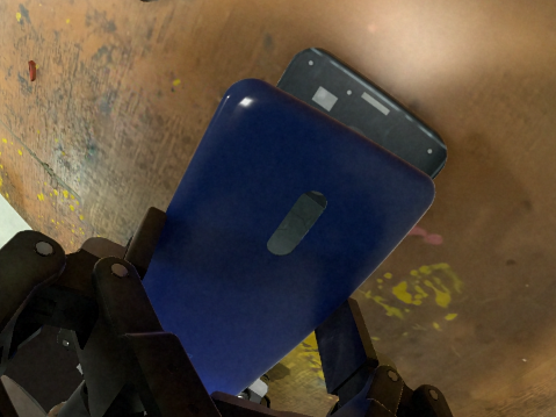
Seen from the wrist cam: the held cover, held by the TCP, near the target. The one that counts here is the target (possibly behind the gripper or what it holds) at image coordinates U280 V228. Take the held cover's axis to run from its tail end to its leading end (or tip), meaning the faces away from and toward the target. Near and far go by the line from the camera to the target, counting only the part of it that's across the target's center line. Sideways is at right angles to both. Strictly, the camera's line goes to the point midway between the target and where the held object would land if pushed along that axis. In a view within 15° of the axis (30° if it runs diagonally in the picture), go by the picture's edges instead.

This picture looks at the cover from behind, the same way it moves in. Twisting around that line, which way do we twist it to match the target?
Clockwise.
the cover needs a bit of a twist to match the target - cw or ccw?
cw
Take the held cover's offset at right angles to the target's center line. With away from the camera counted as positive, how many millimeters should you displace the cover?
-4 mm
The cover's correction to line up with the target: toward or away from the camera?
Toward
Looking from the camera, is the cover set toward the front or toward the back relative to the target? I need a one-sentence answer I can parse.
It is set toward the back.
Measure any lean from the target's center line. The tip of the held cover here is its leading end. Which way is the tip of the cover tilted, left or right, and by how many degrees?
Left, 19 degrees
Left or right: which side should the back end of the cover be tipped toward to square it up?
Left
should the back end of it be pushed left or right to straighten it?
left
